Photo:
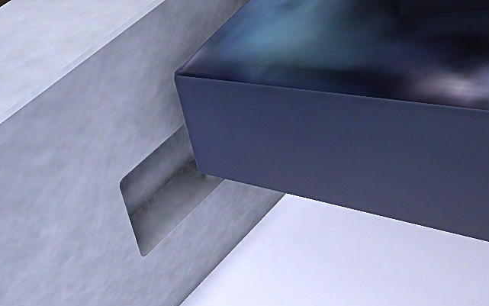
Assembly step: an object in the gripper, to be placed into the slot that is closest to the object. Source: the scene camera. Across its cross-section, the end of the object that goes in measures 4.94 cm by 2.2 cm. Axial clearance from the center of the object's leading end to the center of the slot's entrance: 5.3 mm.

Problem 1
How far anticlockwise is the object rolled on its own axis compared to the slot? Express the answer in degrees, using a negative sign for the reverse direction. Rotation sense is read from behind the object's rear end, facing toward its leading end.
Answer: -2

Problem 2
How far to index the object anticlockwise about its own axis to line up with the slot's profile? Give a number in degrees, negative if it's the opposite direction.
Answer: +2

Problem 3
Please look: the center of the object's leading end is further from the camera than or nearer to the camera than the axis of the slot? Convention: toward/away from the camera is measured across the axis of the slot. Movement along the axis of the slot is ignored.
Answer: nearer

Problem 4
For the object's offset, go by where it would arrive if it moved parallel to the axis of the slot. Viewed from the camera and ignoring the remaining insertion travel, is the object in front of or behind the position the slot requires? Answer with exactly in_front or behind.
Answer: in_front

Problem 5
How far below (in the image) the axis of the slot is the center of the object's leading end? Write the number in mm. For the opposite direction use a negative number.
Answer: -20.8

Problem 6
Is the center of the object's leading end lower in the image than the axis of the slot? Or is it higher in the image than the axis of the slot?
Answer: higher

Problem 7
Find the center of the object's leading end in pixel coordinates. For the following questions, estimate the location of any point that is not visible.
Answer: (247, 58)

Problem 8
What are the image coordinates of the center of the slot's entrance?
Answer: (207, 152)

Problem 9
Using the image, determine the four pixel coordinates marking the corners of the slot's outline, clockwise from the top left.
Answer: (117, 182), (273, 45), (276, 129), (142, 259)

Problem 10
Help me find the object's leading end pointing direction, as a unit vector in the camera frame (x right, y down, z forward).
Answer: [-0.75, -0.25, 0.61]

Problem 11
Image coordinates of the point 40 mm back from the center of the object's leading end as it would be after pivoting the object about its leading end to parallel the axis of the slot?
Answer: (450, 116)

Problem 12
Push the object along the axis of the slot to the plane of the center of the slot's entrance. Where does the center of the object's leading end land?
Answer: (226, 52)

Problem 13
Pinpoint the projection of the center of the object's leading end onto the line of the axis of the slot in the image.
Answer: (226, 160)
